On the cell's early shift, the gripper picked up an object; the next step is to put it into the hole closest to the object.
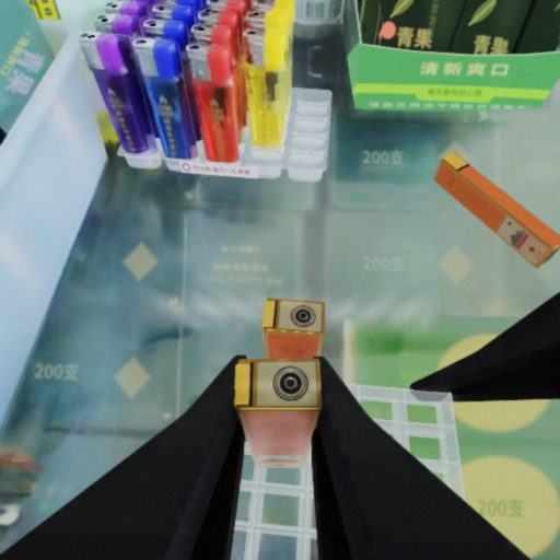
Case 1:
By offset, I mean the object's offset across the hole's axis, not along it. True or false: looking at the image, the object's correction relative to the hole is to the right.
True
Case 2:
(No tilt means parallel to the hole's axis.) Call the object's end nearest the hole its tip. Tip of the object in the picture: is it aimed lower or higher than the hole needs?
higher
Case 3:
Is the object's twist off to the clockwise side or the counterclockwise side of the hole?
counterclockwise
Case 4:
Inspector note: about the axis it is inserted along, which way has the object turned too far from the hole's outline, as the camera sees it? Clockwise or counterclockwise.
counterclockwise
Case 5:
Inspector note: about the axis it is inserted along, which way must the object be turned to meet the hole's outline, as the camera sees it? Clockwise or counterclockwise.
clockwise
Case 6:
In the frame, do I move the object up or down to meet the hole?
down
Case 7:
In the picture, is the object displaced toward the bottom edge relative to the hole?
No
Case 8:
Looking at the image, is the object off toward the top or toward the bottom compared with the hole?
It's off toward the top of the image.
